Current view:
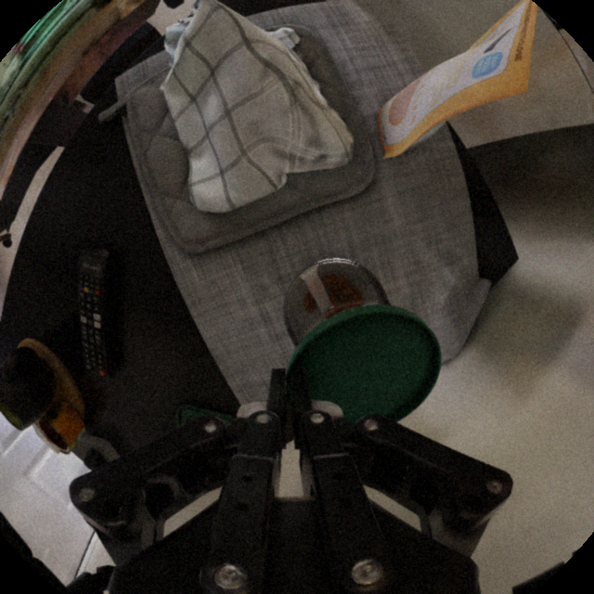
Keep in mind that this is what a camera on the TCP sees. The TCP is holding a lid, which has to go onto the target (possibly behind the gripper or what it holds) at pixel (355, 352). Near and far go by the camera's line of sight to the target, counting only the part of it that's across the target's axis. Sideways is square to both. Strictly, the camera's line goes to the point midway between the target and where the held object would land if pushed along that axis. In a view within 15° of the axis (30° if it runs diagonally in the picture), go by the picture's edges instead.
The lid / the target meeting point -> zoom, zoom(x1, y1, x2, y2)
zoom(240, 230, 480, 470)
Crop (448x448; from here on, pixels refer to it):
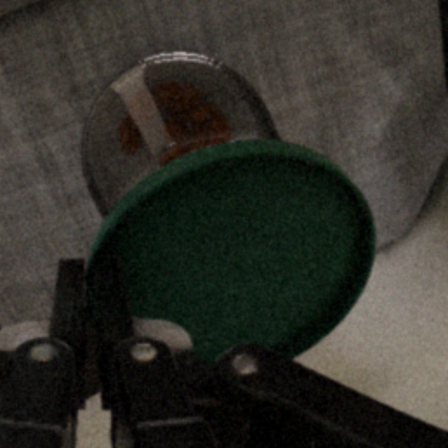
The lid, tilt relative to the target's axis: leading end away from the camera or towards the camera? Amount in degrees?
4° towards
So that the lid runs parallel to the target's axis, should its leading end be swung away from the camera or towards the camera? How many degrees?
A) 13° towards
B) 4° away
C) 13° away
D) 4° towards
B
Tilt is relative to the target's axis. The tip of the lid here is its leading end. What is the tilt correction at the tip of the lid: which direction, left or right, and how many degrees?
Left, 2°
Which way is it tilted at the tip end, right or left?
right
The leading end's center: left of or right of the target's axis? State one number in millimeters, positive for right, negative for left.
0.0
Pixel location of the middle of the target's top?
(214, 228)
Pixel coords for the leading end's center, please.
(234, 271)
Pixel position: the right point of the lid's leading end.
(365, 209)
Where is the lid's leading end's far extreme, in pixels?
(269, 350)
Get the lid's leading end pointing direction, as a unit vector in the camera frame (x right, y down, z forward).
[-0.03, -0.39, 0.92]
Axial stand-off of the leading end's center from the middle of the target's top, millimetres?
26.1 mm
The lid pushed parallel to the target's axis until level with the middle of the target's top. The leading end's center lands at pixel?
(214, 228)
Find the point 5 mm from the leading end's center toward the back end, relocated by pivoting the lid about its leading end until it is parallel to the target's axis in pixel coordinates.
(238, 281)
